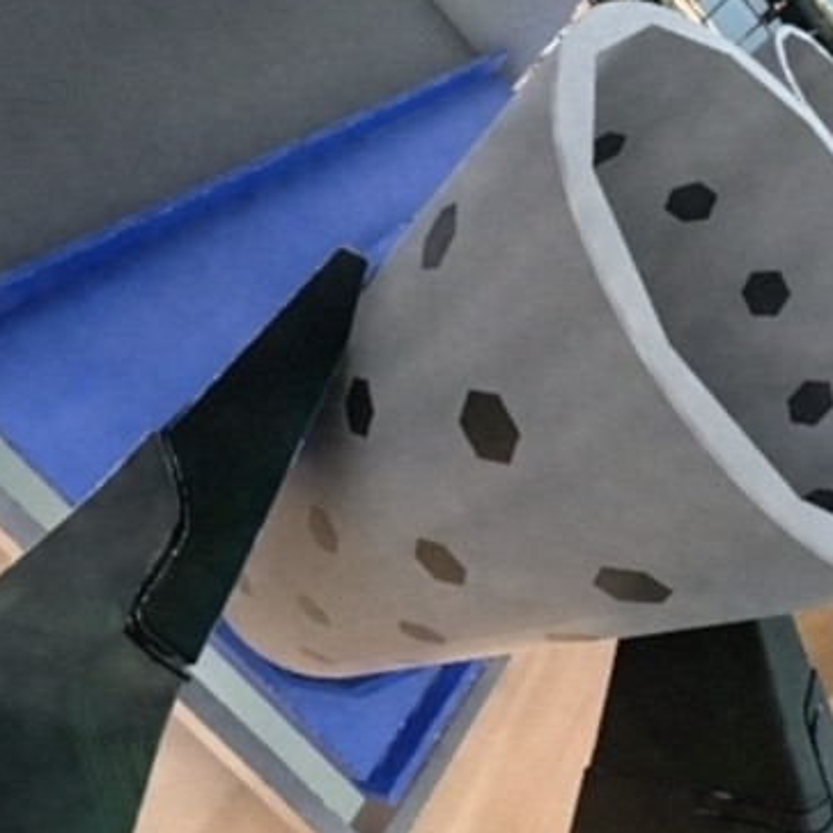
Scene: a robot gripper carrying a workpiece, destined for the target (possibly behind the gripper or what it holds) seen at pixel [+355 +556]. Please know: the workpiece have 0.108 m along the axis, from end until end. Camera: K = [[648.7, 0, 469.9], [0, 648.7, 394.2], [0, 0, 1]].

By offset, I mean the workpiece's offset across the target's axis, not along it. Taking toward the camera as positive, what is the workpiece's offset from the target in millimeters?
14.2 mm
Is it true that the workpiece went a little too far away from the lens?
No
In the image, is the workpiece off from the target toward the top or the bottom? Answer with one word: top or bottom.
top
